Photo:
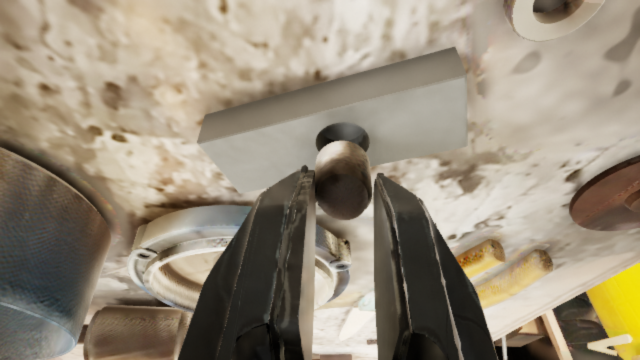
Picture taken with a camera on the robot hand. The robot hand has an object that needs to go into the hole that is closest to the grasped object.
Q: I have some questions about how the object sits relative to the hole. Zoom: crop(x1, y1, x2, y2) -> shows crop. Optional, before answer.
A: crop(290, 80, 440, 230)
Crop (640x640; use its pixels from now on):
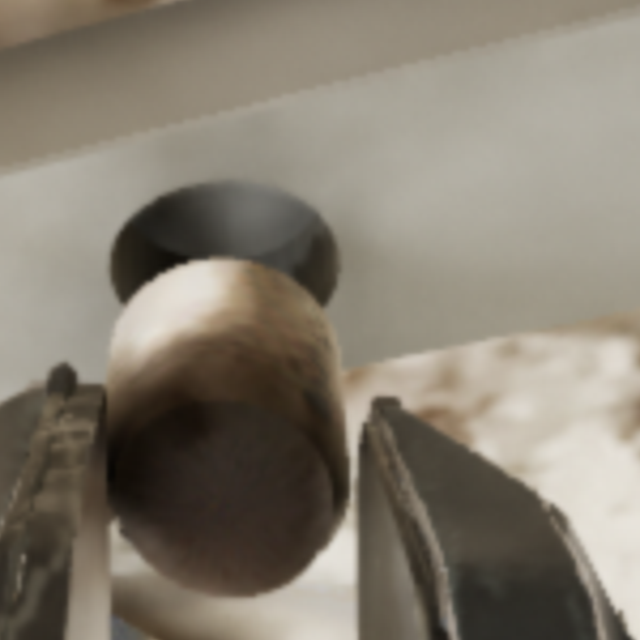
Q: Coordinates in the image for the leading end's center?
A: (225, 366)
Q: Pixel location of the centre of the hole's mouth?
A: (225, 271)
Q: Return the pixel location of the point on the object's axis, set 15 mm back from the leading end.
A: (220, 486)
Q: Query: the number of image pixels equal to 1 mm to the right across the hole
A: 13.3
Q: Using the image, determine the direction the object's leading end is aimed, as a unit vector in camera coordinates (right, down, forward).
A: [0.07, -0.54, 0.84]
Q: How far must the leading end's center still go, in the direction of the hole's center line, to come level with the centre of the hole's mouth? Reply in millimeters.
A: 9 mm
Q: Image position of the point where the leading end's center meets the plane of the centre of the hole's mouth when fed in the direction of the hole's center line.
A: (220, 273)
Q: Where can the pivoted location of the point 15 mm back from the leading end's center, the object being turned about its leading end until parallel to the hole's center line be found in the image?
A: (234, 539)
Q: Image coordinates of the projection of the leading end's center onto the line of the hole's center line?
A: (230, 364)
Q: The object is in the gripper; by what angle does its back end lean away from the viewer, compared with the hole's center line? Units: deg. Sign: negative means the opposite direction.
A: -19
